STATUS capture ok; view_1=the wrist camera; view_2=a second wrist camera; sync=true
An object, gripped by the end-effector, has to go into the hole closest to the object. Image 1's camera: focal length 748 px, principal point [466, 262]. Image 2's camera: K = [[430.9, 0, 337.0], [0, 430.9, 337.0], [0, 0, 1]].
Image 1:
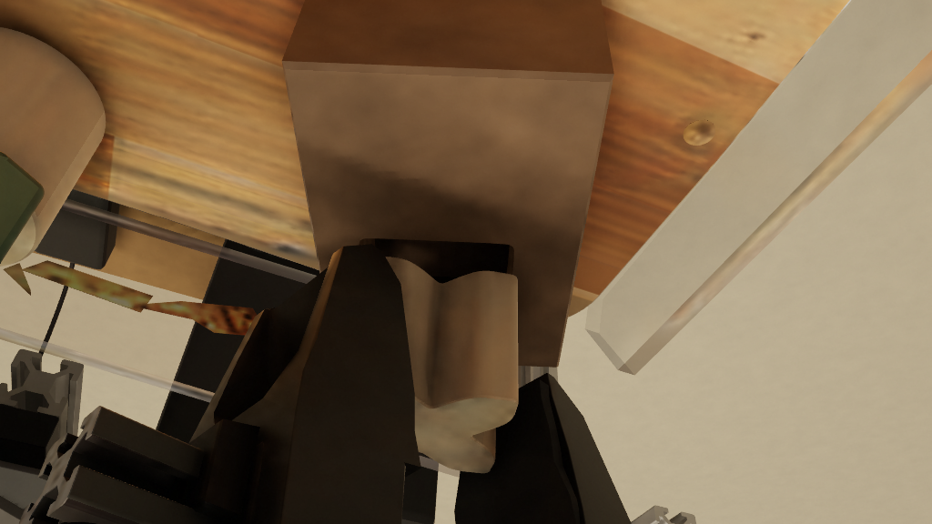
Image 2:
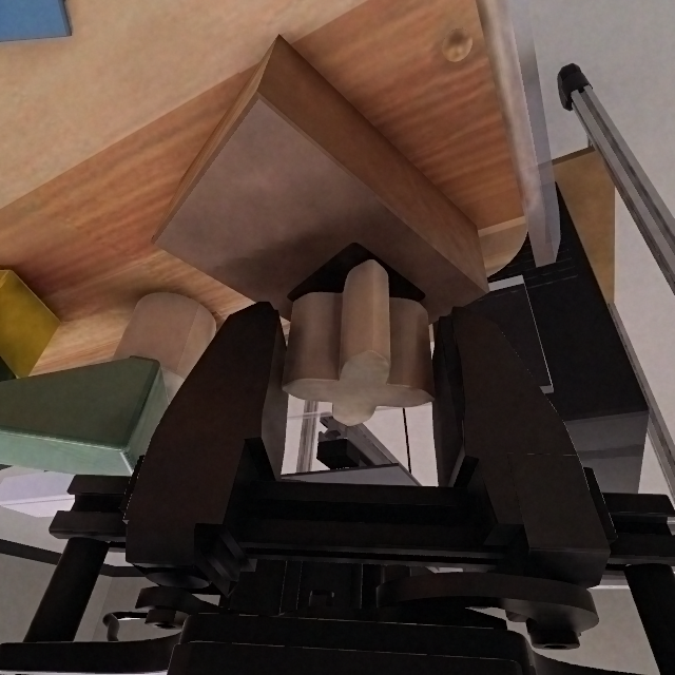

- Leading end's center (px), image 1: [435, 307]
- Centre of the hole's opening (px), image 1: [436, 290]
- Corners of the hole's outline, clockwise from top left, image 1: [357, 237], [515, 244], [506, 337], [368, 331]
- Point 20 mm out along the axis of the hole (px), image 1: [428, 385]
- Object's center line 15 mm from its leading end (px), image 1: [429, 379]
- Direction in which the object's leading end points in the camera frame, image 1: [0.04, -0.74, 0.67]
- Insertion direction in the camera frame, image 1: [0.04, -0.73, 0.69]
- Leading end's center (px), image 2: [360, 307]
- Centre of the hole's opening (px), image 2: [355, 296]
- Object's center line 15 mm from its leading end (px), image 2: [359, 357]
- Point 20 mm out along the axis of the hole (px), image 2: [351, 363]
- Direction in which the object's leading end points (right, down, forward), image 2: [0.05, -0.81, 0.58]
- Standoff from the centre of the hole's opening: 2.2 mm
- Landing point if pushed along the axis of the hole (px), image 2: [360, 300]
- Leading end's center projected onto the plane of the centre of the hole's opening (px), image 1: [436, 298]
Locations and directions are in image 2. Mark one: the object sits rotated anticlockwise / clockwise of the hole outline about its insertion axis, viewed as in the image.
clockwise
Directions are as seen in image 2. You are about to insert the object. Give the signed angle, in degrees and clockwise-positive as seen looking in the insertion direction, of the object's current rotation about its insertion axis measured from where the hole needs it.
+8°
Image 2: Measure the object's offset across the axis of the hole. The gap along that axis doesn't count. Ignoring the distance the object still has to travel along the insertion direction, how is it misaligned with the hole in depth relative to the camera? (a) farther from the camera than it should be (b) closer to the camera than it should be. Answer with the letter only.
a
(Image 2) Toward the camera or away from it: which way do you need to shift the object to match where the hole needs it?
Toward
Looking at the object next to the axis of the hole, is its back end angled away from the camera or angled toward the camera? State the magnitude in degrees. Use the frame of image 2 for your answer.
1 deg away
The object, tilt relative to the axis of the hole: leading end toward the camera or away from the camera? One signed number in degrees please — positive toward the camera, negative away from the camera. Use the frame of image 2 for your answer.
1
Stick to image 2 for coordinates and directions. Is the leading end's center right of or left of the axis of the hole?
Right
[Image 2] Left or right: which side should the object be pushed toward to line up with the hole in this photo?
left
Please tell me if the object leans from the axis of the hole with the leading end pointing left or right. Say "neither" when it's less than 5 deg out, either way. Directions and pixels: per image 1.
neither
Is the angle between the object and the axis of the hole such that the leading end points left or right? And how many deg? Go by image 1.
0 deg
